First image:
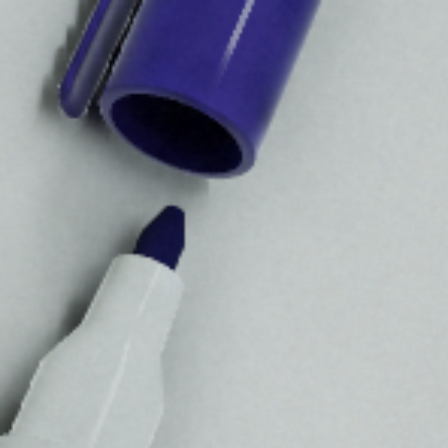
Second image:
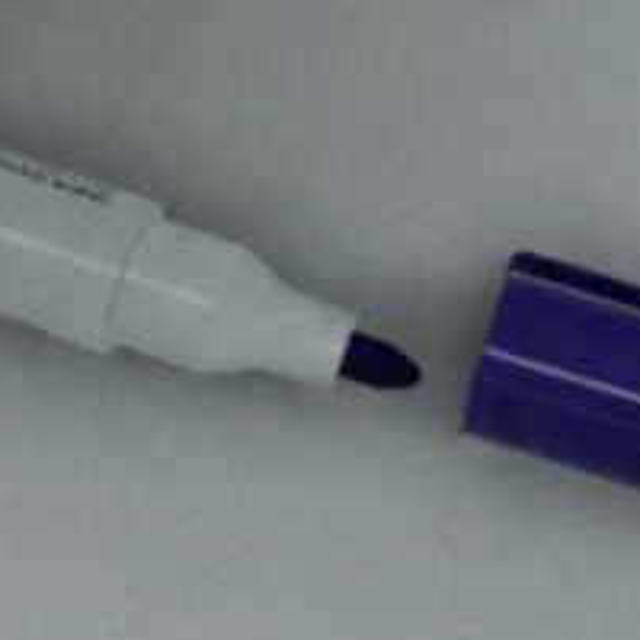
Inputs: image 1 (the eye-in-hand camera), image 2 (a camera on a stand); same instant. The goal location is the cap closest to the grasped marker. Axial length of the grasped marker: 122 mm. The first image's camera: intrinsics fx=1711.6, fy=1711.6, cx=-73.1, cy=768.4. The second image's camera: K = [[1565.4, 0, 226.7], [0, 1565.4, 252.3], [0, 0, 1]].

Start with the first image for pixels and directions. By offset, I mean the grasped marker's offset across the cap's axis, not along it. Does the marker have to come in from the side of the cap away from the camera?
Yes
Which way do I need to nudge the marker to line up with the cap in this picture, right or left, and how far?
Left, 2.7 mm
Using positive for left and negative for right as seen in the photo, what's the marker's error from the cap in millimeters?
-2.7 mm
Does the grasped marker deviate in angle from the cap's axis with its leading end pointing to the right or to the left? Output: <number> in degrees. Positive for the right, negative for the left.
-1
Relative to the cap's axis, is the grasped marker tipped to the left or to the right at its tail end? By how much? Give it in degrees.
right, 1°
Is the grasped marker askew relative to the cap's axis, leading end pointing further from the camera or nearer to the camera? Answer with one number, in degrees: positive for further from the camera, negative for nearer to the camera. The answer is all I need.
+5
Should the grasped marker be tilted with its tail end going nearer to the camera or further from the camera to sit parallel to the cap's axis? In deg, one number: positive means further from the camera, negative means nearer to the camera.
+5
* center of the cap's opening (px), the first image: [176, 134]
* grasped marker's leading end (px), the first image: [176, 206]
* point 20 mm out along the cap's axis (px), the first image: [92, 329]
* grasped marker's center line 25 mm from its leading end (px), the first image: [79, 440]
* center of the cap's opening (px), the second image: [483, 352]
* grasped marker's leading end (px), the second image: [421, 379]
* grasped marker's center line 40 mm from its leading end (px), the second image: [21, 239]
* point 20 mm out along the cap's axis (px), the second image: [275, 287]
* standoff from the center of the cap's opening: 4.7 mm
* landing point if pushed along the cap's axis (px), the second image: [471, 395]
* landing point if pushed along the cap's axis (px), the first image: [195, 161]
